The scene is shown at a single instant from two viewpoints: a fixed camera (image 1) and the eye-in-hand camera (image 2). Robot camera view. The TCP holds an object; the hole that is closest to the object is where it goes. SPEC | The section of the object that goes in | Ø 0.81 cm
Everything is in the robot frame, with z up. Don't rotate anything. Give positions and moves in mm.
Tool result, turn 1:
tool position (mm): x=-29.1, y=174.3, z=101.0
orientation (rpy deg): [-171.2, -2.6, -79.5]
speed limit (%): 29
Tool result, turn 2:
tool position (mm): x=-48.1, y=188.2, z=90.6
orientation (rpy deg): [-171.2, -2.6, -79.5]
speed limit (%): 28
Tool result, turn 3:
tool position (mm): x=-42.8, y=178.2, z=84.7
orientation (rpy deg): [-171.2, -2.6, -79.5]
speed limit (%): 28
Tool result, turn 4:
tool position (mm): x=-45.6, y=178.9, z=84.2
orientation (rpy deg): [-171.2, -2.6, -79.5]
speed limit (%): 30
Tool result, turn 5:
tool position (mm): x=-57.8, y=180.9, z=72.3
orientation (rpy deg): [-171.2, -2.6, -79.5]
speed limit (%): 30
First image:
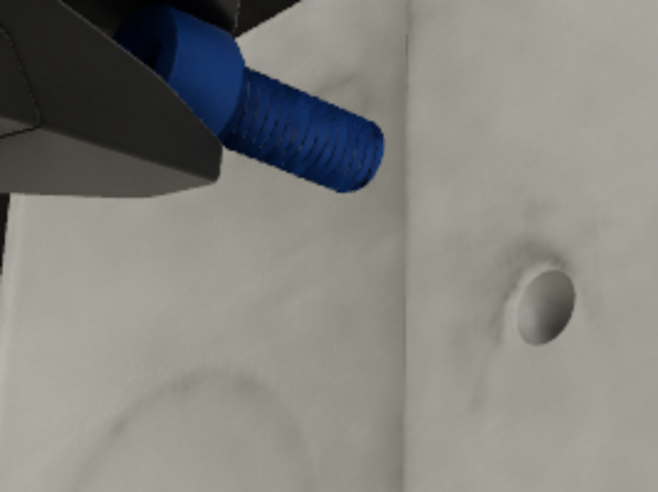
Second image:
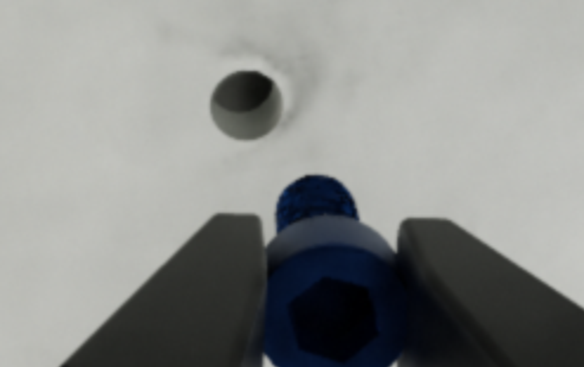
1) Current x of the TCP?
-57.8 mm

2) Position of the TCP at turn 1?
x=-29.1, y=174.3, z=101.0

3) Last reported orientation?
[-171.2, -2.6, -79.5]

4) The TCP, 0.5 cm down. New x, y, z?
x=-57.8, y=180.9, z=67.3
